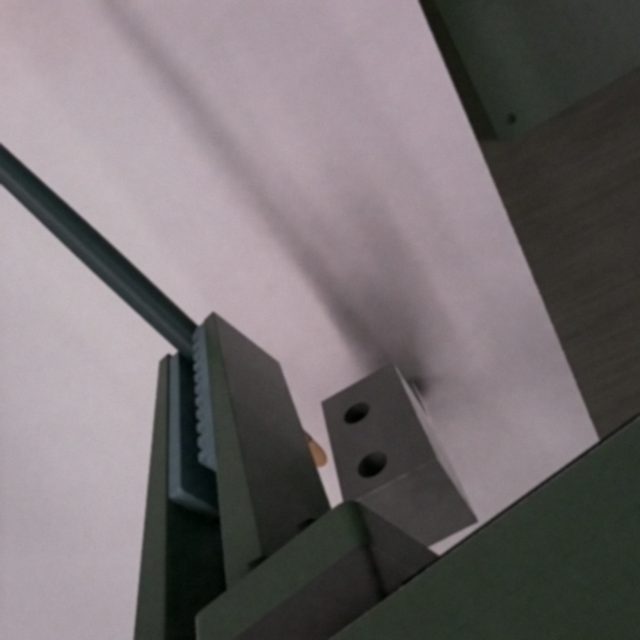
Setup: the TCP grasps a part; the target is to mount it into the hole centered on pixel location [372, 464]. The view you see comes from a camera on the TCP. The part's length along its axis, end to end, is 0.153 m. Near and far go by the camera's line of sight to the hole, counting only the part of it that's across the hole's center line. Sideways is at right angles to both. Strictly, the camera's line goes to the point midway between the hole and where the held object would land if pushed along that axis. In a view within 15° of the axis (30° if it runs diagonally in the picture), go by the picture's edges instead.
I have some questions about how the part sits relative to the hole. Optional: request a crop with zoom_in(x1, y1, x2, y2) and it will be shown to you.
zoom_in(250, 420, 410, 580)
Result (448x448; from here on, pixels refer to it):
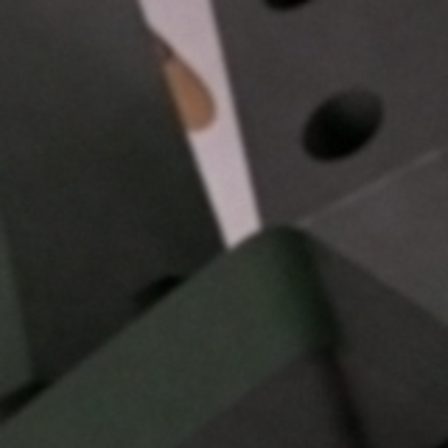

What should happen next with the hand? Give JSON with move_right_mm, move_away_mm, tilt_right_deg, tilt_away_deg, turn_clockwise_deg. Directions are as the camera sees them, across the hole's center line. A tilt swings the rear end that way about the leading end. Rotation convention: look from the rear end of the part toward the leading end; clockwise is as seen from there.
{"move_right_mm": 10.5, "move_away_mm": 1.7, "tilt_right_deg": 7, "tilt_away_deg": -14, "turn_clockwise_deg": 0}
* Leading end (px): (209, 127)
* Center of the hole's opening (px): (342, 125)
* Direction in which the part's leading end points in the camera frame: [0.67, 0.69, 0.26]
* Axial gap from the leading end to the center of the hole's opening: 12.2 mm
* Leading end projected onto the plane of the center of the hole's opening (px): (269, 201)
